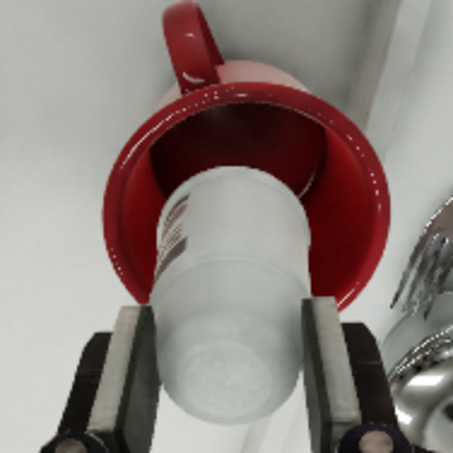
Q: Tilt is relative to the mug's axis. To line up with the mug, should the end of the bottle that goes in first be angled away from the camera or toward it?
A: toward

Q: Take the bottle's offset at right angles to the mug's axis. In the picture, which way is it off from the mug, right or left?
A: left
